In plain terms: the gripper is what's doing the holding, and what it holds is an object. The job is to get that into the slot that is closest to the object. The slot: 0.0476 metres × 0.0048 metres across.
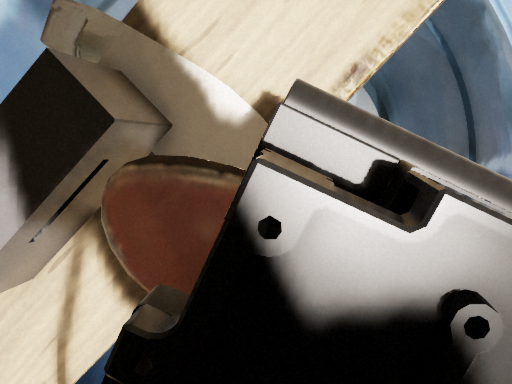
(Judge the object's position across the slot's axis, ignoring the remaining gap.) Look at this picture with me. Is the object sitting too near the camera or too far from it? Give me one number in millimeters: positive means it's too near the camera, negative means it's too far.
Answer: +36.0 mm

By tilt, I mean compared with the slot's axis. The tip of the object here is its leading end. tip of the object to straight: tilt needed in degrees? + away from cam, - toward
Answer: -8°

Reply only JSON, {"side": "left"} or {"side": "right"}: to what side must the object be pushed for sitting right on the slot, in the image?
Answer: {"side": "left"}

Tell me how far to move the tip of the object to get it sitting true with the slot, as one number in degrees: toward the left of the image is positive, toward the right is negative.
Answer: -15°
